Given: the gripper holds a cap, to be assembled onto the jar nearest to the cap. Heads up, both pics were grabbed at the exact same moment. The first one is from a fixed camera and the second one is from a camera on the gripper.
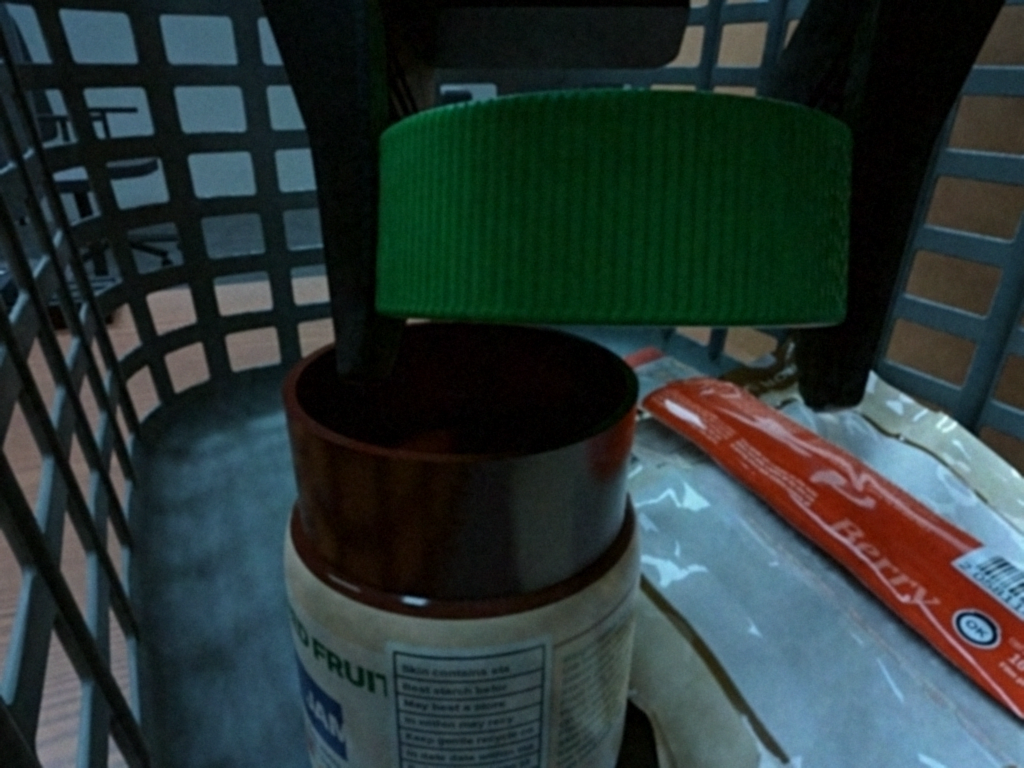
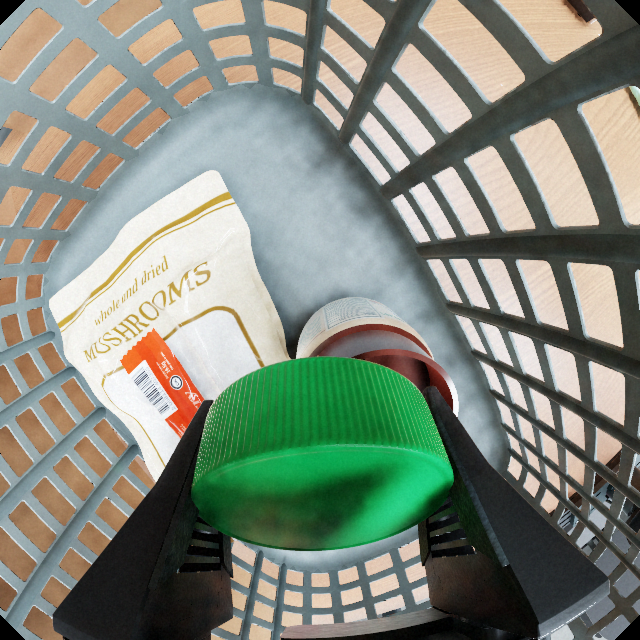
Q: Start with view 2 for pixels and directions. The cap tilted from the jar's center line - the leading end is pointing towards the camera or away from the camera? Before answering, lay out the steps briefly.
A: If it were straight, the cap would be seen about 37° from end-on
It's seen about 54° from end-on
Its back end leans 54 - 37 = 17° away from the camera, so its leading end points towards the camera
Answer: Towards
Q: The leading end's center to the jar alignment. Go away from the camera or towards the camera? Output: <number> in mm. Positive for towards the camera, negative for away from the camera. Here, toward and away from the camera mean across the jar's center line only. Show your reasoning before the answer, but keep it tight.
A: View 2: leading end at [318, 444], jar at [381, 427]
View 1: leading end at [600, 316], jar at [463, 372]
Let g be the gap along the axis, d the offset away from view 2's camera, and s the offset to the right in view 2
s ≈ -20.9 mm
In view 2 it looks -1.9 mm out along the axis: 0.6 g + 0.79 d + 0.13 s = -1.9
In view 1 it looks 8.2 mm out along the axis: 0.92 g + 0.4 d - 0.01 s = 8.2
Solving: g = 12.3 mm, d = -8.3 mm
Answer: -8.3
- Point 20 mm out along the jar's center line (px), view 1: [461, 255]
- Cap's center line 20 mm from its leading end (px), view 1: [604, 181]
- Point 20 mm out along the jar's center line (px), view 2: [395, 464]
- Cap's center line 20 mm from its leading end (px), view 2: [323, 503]
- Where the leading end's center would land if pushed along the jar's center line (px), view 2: [317, 422]
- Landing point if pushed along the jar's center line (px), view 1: [596, 389]
